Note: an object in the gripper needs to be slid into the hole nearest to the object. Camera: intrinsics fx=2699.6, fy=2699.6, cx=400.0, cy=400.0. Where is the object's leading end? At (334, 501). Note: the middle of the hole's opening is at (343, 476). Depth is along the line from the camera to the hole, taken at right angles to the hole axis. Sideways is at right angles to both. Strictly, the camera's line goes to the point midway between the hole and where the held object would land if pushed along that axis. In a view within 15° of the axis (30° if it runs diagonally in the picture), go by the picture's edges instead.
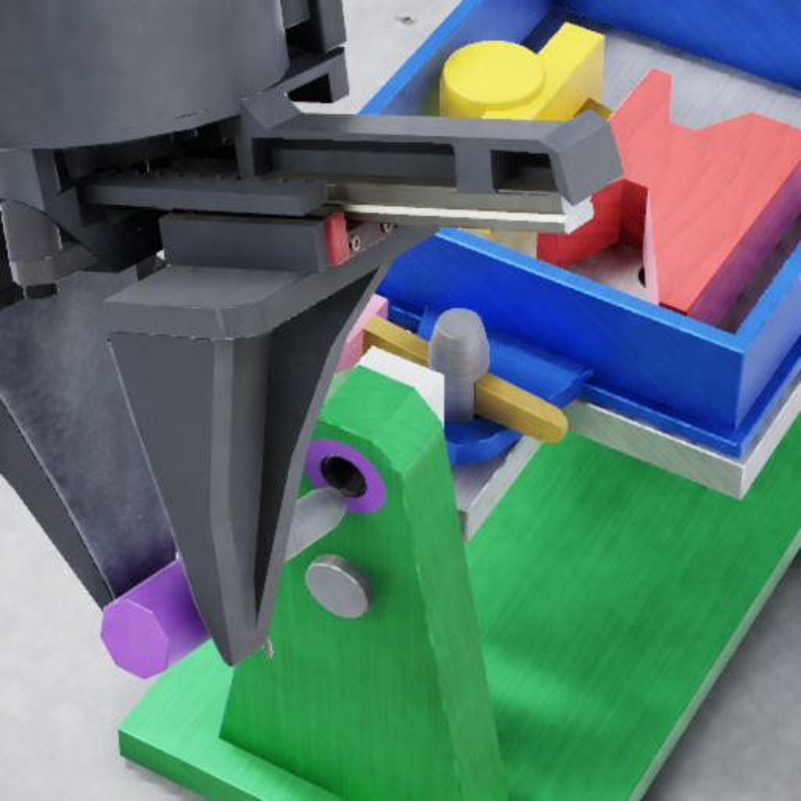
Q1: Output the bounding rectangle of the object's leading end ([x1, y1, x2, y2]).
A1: [319, 484, 349, 518]

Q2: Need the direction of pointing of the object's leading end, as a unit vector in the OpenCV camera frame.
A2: [0.51, -0.34, 0.79]

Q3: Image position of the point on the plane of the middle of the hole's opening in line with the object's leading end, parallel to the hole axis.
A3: (343, 489)

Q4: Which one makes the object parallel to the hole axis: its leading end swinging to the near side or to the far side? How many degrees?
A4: near side, 16°

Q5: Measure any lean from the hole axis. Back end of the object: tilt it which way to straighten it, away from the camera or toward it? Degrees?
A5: Away from the camera, 16°

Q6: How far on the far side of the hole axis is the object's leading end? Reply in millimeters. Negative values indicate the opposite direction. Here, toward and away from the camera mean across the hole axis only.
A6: 3.4

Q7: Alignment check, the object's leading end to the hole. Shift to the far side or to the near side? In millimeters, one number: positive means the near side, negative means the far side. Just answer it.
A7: 3.4

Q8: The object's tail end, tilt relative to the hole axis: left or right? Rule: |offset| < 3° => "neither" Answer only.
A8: left

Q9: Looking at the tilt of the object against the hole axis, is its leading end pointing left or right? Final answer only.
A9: right
